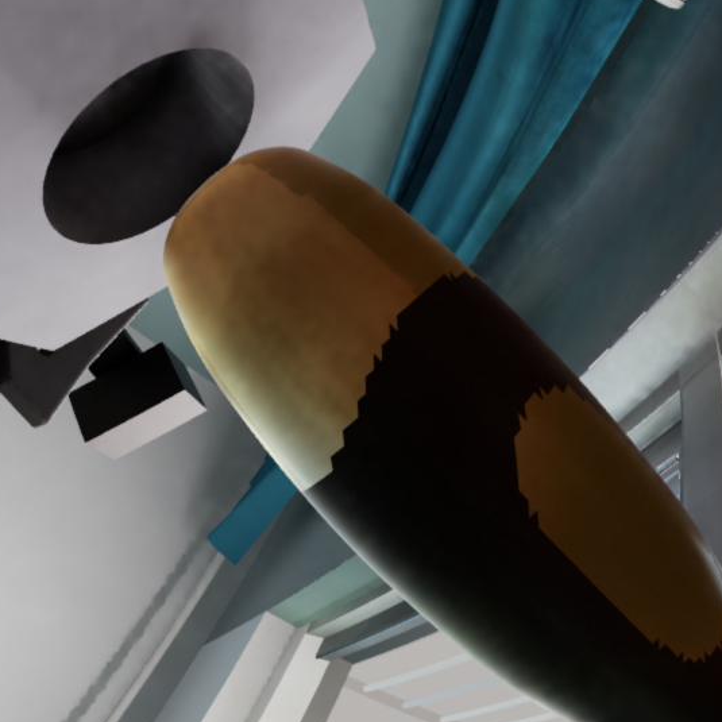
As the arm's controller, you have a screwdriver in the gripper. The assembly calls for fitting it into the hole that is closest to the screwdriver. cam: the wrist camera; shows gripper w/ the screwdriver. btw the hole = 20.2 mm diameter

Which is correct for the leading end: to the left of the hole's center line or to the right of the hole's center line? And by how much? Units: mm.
right, 1.7 mm

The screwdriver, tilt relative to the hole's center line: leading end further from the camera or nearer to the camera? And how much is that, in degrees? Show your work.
Leading end at [217, 193]
50 mm back along its center line: [634, 633]
If it were straight, that would be at [657, 651]
The difference has a component of 26.0 px further from the camera
At about 5.19 px/mm, that's 26.0 / 5.19 = 5.0 mm
Its tail end leans asin(5.0 / 50) = 6° that way, so its leading end points nearer to the camera
So: nearer, 6°

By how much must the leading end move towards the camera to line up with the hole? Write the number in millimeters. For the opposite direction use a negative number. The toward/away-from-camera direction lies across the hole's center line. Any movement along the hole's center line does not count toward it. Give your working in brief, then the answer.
Leading end at [217, 193], hole at [155, 154]
Gap along the axis ≈ 4.4 mm
Pushed straight in, it lands at [187, 158]
Its miss has a component of 24.3 px further from the camera
Scale that way ≈ 6.52 px/mm
Offset = 24.3 / 6.52 = 3.7 mm
So: 3.7

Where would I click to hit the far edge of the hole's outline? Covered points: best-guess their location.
[196, 198]

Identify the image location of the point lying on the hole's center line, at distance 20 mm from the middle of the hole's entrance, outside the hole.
[319, 341]

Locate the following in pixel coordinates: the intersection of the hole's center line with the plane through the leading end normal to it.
[186, 190]
